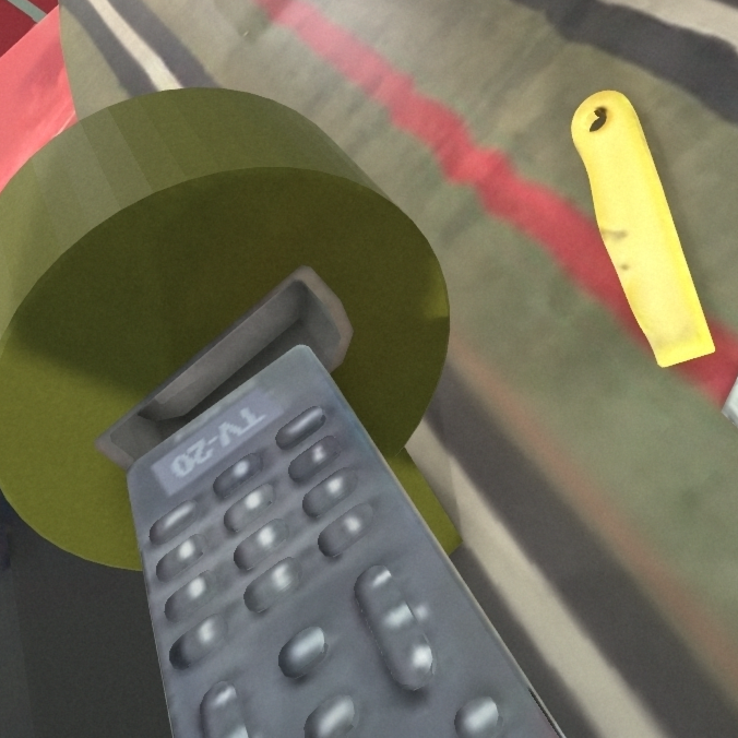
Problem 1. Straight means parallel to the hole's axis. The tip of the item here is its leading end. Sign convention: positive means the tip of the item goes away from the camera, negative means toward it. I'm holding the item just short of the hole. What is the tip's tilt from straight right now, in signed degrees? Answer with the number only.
10
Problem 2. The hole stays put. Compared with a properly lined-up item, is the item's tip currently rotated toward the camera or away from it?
The tip is rotated 10° away from the camera.
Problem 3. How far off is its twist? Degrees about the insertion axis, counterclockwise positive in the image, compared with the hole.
-6
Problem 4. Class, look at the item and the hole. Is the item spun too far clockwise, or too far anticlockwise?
clockwise
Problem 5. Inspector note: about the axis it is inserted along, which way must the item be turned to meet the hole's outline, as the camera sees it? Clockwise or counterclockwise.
counterclockwise
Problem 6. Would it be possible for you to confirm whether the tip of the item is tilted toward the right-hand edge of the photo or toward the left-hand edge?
It is tilted toward the right-hand edge.
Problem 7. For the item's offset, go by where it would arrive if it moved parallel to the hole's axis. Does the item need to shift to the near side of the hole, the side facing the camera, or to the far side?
near
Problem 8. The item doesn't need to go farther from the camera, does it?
No, it doesn't.
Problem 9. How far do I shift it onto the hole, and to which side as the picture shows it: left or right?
3.7 mm to the right
